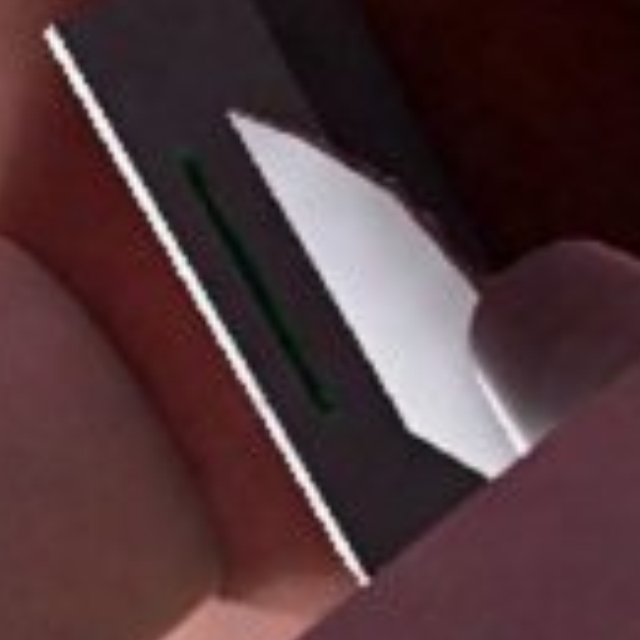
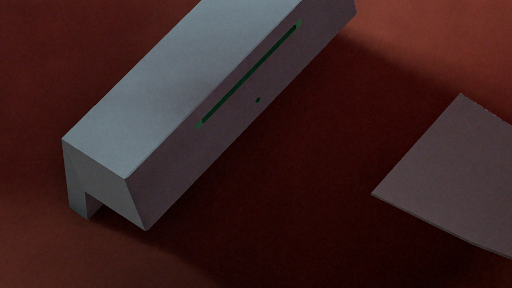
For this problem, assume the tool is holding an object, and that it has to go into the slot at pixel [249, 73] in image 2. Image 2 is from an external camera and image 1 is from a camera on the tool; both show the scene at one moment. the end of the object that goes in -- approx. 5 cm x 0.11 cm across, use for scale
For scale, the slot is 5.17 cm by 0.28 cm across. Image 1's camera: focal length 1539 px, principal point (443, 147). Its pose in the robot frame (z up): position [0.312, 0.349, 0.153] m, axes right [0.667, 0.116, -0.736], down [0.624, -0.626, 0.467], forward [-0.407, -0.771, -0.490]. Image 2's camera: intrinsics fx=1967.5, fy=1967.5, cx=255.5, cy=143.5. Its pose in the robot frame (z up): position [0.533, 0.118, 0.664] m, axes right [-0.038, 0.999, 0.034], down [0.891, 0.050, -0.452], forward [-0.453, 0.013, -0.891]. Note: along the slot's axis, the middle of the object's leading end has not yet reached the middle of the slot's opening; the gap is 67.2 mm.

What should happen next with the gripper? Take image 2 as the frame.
Shift the object 8 mm toward the bottom of the picture and 6 mm to the near side. Then push it straight in.
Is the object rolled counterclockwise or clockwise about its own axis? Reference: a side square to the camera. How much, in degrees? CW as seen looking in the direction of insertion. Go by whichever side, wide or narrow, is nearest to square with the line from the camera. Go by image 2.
Clockwise, 26 degrees
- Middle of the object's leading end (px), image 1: (323, 272)
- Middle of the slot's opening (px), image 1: (258, 286)
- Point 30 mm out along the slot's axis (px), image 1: (291, 308)
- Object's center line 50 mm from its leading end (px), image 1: (428, 321)
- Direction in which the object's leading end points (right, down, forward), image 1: [-0.28, -0.02, 0.96]
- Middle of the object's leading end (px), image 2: (416, 143)
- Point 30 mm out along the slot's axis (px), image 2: (313, 110)
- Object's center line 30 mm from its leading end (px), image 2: (487, 183)
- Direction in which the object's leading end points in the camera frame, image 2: [-0.75, -0.44, 0.50]
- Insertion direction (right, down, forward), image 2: [-0.74, -0.45, 0.50]
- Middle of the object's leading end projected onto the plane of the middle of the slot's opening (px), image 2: (268, 59)
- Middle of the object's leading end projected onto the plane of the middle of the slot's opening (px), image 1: (242, 231)
